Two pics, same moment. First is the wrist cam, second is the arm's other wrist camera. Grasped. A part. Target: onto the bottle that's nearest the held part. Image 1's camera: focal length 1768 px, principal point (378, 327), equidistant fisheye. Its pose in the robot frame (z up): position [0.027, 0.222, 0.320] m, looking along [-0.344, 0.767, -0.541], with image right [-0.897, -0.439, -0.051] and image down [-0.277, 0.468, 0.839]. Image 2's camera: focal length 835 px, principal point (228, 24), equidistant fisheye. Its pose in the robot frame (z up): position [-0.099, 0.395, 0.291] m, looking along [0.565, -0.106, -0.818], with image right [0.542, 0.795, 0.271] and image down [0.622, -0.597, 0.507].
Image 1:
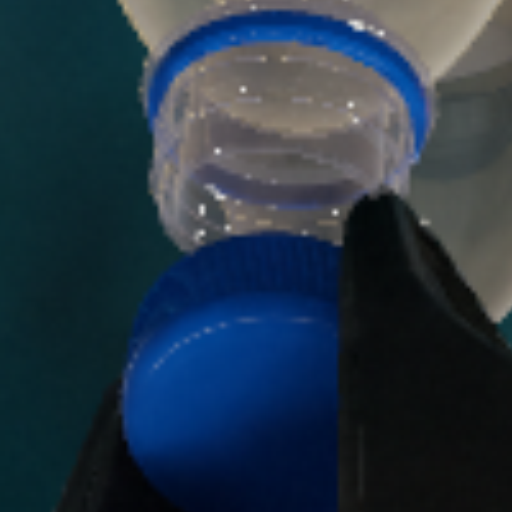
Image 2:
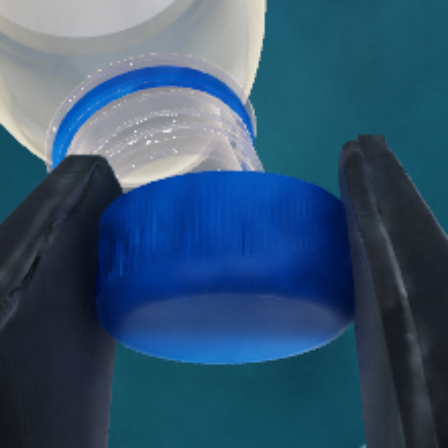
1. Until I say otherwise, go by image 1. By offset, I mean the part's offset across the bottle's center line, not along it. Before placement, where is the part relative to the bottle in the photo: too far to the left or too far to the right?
It's too far to the right.
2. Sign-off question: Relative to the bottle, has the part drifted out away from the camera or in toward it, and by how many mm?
Out away from the camera, 8.4 mm
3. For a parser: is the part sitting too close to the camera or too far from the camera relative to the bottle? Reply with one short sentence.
It is too far from the camera.
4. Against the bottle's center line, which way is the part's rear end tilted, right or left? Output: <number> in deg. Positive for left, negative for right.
-1
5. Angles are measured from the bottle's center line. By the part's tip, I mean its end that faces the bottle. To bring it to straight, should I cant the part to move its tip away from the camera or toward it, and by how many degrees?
Tip toward the camera, 23°
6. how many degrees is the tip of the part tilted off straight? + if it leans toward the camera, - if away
-23°
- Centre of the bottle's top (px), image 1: (276, 219)
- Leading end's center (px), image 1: (276, 355)
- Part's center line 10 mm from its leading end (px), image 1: (271, 413)
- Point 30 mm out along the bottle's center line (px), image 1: (250, 474)
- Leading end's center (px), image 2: (225, 231)
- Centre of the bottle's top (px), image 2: (176, 218)
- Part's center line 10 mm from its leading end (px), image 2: (227, 308)
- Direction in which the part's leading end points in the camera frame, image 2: [-0.02, -0.77, 0.64]
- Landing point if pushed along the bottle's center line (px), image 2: (201, 171)
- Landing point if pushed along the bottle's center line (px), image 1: (284, 266)
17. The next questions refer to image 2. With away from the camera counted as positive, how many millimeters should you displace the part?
6.7 mm
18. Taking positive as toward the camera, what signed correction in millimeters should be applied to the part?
-6.7 mm
